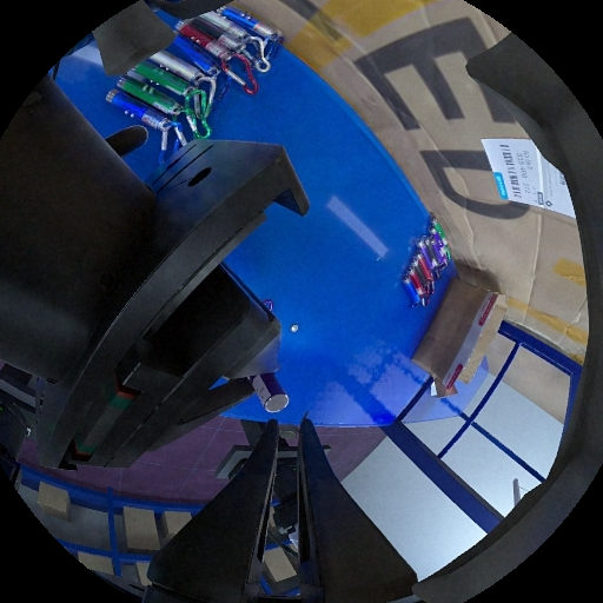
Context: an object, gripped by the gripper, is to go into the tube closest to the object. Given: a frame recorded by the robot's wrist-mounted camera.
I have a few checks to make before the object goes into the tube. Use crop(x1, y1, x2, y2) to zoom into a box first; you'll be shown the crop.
crop(230, 350, 350, 470)
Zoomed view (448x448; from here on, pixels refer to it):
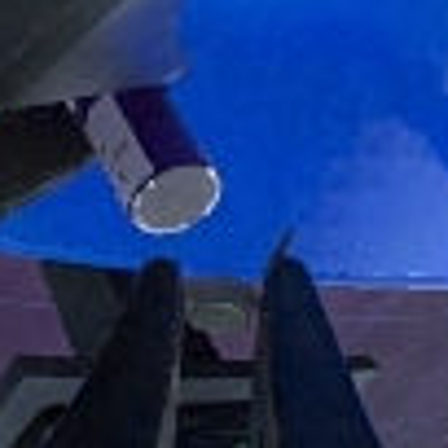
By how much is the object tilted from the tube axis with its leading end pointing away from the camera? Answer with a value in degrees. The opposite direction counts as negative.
9
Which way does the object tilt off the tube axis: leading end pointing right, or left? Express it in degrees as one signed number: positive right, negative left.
26
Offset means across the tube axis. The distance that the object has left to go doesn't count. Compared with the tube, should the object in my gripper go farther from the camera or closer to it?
It should go closer to the camera.
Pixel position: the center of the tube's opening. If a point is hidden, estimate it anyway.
(177, 199)
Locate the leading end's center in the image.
(220, 295)
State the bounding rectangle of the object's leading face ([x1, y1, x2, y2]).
[183, 274, 257, 315]
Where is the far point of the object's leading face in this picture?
(229, 315)
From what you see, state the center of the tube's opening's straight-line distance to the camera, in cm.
11.5 cm
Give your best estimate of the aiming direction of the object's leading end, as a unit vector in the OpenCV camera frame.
[0.02, -0.39, 0.92]
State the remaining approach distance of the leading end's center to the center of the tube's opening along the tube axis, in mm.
13.5 mm
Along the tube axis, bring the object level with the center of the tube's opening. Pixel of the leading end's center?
(177, 219)
